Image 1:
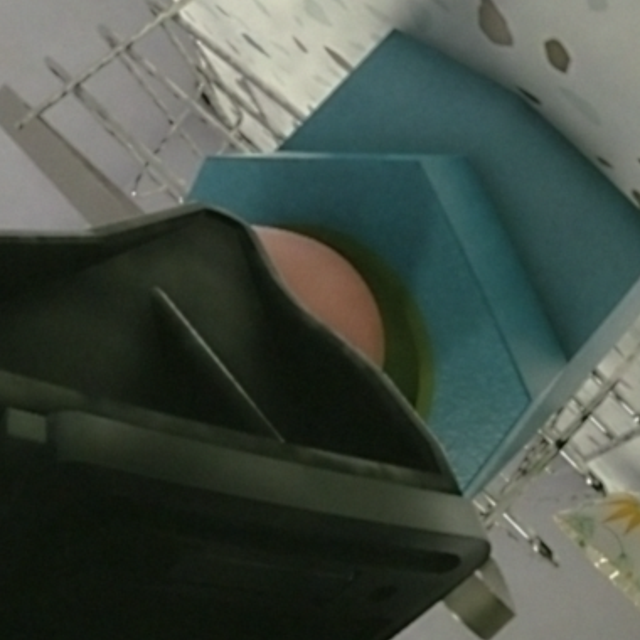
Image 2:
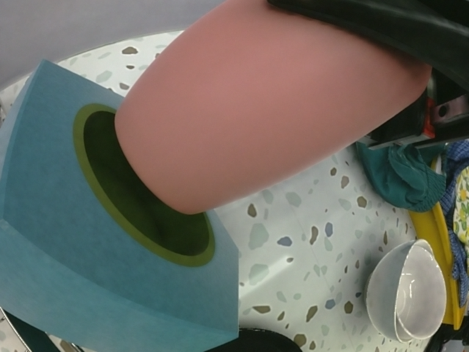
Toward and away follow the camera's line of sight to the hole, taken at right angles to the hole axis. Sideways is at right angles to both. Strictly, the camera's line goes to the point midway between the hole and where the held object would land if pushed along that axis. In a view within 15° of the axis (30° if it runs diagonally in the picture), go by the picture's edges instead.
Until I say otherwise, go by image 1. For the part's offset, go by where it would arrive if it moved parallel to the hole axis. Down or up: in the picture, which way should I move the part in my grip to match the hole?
down

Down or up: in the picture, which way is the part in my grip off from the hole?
up

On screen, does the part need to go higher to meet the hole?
No

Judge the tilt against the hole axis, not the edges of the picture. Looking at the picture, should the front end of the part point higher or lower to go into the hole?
lower

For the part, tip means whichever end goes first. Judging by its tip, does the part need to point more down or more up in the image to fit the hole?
down
